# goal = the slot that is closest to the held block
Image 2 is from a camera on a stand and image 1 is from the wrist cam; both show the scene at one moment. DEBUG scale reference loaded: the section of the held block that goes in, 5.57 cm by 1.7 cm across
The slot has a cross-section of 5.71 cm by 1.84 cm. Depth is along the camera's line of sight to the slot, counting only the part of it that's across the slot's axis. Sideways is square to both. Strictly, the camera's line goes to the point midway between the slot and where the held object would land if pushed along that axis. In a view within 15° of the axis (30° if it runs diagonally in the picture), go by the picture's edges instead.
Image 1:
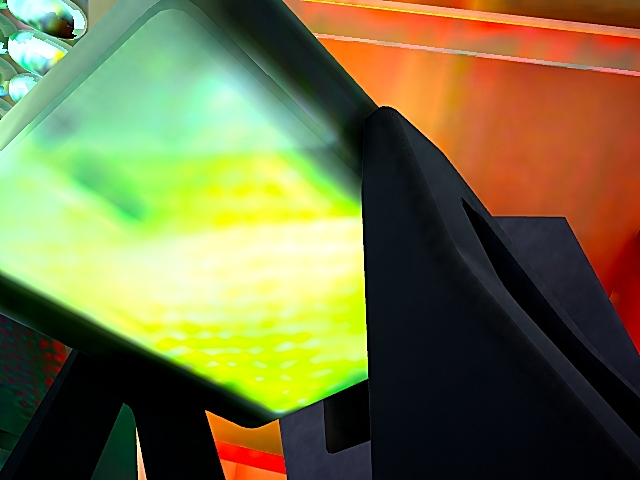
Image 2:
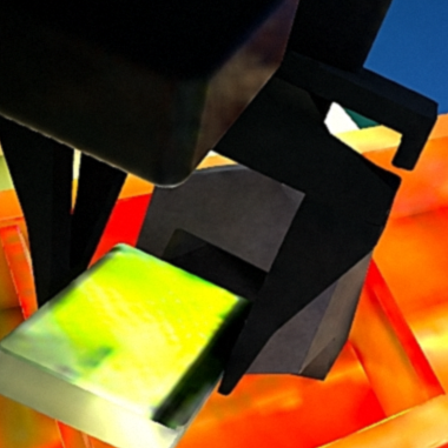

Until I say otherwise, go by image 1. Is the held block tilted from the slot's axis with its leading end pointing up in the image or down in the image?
Down
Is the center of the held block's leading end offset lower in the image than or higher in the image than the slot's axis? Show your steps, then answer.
Leading end at (367, 338), slot at (430, 374)
Gap along the axis ≈ 34.5 mm
Pushed straight in, it lands at (436, 390)
Its miss has a component of 16.4 px down in the image
Scale that way ≈ 4.48 px/mm
Offset = 16.4 / 4.48 = 3.7 mm
Answer: Lower
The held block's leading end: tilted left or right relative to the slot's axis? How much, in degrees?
Right, 10 deg
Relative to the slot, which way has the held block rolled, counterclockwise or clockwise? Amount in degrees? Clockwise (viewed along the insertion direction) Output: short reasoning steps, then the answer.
Across its leading end, its midline runs from (254, 393) to (508, 269)
Matched to the slot, that would run from (254, 397) to (506, 265)
So it's rolled about 2° clockwise
Answer: Clockwise, 2 deg
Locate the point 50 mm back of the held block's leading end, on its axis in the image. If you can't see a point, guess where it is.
(137, 170)
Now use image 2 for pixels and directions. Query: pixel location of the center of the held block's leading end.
(184, 290)
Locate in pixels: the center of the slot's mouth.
(227, 276)
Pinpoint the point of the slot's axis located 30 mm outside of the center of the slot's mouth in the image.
(188, 297)
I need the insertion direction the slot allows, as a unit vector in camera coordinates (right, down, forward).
[0.24, -0.22, 0.94]
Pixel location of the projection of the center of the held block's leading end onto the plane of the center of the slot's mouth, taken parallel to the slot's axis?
(230, 267)
